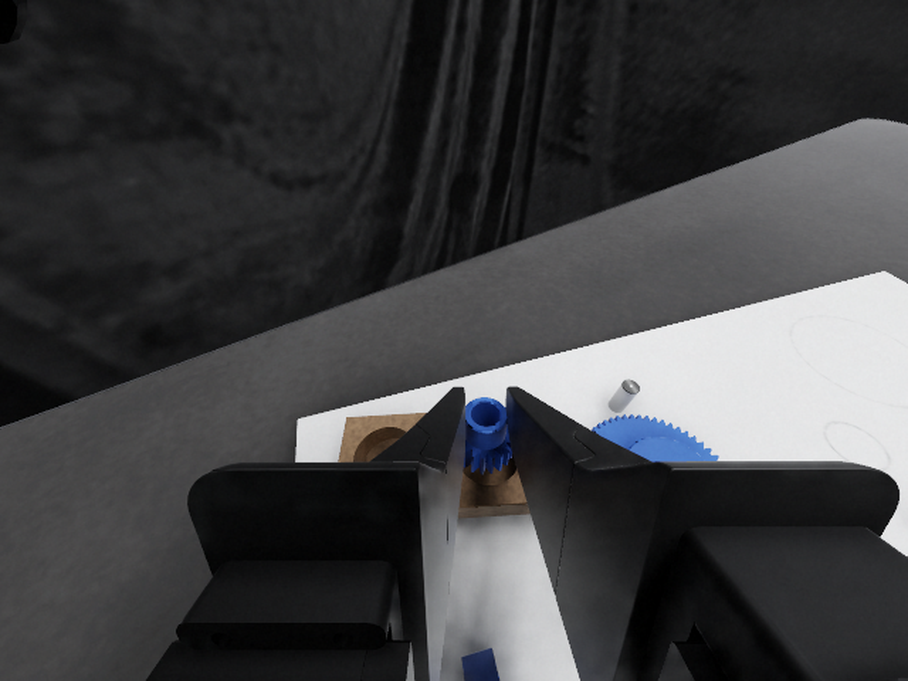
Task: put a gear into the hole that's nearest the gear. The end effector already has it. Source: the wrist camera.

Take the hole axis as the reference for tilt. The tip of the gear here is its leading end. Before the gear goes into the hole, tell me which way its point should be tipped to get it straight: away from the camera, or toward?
Away
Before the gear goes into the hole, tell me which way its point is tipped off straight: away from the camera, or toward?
Toward
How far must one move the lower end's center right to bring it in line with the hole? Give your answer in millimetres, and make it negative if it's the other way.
1.9
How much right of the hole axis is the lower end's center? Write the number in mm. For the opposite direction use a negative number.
-1.9
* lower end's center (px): (483, 447)
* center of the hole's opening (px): (487, 451)
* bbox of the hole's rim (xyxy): [455, 421, 520, 485]
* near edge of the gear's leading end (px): (479, 474)
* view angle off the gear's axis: 32.9°
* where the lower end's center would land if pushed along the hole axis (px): (483, 449)
